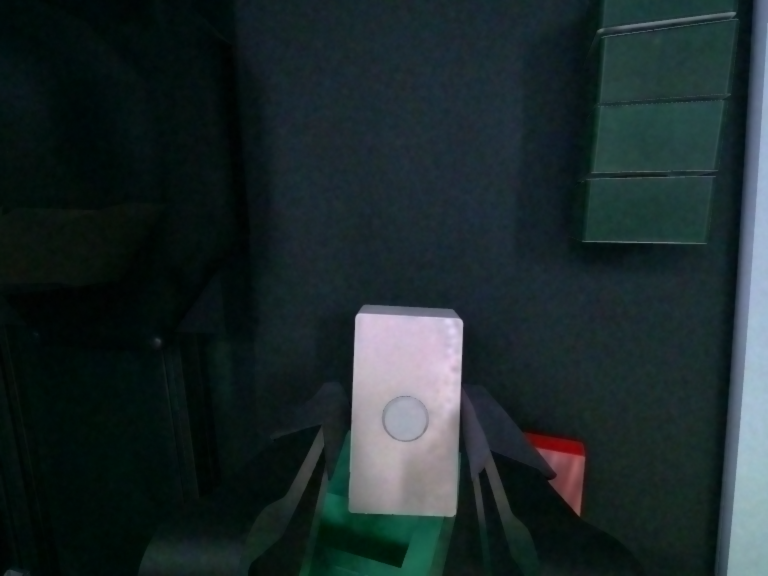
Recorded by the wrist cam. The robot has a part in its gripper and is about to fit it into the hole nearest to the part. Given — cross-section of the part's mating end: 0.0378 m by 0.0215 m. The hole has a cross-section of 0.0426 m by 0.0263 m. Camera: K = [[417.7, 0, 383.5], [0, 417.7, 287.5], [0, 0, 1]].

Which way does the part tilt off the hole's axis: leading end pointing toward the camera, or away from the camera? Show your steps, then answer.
Leading end at [400, 498]
50 mm back along its center line: [407, 368]
If it were straight, that would be at [405, 371]
The difference has a component of 3.7 px away from the camera
At about 1.02 px/mm, that's 3.7 / 1.02 = 3.6 mm
Its rear end leans asin(3.6 / 50) = 4° that way, so its leading end points toward the camera
Final answer: Toward

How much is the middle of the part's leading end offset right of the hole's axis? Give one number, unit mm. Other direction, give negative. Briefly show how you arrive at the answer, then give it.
Leading end at [400, 498], hole at [356, 525]
Gap along the axis ≈ 11.4 mm
Pushed straight in, it lands at [399, 525]
Its miss has a component of 43.2 px right
Scale that way ≈ 2.64 px/mm
Offset = 43.2 / 2.64 = 16.4 mm
Final answer: +16.4

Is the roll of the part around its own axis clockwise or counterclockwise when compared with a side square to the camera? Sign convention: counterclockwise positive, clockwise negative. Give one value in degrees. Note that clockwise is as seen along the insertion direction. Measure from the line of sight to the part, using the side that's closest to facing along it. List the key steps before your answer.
Across its leading end, its midline runs from [351, 495] to [450, 501]
Square to the camera, that would run from [351, 494] to [450, 502]
So it's rolled about 2° counterclockwise
Final answer: +2

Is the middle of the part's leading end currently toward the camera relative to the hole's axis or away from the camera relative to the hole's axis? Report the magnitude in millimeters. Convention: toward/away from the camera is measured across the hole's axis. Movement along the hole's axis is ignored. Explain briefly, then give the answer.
Leading end at [400, 498], hole at [356, 525]
Gap along the axis ≈ 11.4 mm
Pushed straight in, it lands at [399, 525]
Its miss has a component of 1.0 px away from the camera
Scale that way ≈ 1.93 px/mm
Offset = 1.0 / 1.93 = 0.5 mm
Final answer: 0.5 mm away

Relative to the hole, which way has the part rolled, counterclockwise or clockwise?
Counterclockwise

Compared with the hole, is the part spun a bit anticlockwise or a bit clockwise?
anticlockwise
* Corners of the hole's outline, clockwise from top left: [321, 491], [419, 515], [400, 568], [288, 535]
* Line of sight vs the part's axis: 58°
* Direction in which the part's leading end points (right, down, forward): [-0.05, 0.99, 0.10]
